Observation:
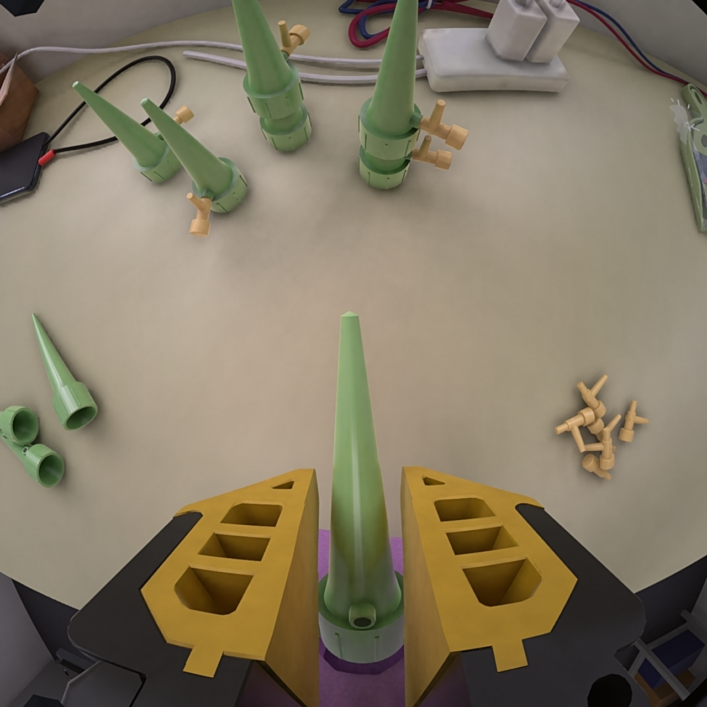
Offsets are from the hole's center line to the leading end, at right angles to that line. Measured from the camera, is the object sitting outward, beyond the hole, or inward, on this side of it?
Inward

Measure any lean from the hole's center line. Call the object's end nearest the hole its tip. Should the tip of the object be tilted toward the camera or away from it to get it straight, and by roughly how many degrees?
Away from the camera, 8°
